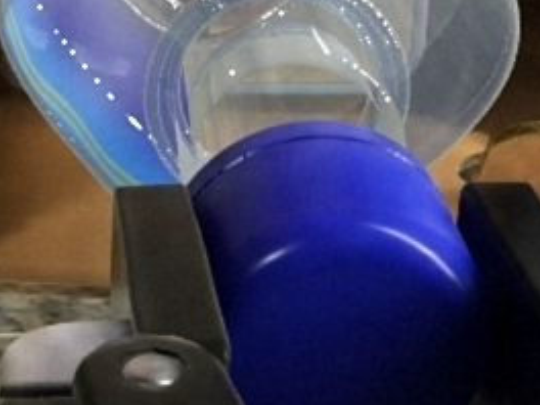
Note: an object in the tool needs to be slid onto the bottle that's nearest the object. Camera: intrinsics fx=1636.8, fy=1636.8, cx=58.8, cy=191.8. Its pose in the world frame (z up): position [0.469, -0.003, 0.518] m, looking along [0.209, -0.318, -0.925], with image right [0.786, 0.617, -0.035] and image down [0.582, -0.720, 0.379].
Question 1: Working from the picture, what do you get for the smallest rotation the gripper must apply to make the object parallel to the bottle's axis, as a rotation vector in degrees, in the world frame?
[-2, -6, 0]
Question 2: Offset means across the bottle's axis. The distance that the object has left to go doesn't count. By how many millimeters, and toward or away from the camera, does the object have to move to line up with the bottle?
5.9 mm toward the camera.
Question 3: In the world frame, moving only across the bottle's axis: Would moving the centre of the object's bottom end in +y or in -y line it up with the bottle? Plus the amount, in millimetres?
+y, 4.4 mm
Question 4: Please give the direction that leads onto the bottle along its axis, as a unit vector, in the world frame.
[0.00, 0.00, -1.00]
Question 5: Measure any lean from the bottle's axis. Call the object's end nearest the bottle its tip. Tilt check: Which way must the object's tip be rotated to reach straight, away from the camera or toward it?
The tip must be rotated 6° away from the camera.
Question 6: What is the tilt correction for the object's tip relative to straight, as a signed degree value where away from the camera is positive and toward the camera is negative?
+6°
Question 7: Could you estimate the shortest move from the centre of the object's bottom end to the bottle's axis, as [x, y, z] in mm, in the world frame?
[-4.2, 4.4, 0.0]
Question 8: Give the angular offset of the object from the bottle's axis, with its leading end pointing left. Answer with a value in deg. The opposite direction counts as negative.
2
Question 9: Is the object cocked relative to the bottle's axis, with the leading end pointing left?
yes
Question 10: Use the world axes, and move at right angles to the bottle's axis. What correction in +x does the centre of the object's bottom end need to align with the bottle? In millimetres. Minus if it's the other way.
-4.2
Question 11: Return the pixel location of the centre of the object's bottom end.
[305, 248]
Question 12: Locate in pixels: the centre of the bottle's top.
[292, 158]
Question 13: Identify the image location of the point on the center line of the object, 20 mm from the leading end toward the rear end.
[339, 351]
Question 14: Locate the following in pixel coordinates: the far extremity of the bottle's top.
[318, 258]
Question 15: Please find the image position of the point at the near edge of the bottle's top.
[265, 52]
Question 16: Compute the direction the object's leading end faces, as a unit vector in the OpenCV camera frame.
[-0.03, -0.46, 0.89]
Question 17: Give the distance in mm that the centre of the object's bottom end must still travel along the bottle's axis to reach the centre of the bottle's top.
11.2 mm
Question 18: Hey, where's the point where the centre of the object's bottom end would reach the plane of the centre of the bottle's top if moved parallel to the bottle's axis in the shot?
[294, 208]
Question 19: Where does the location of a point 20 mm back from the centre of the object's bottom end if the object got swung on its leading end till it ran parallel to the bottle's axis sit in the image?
[326, 334]
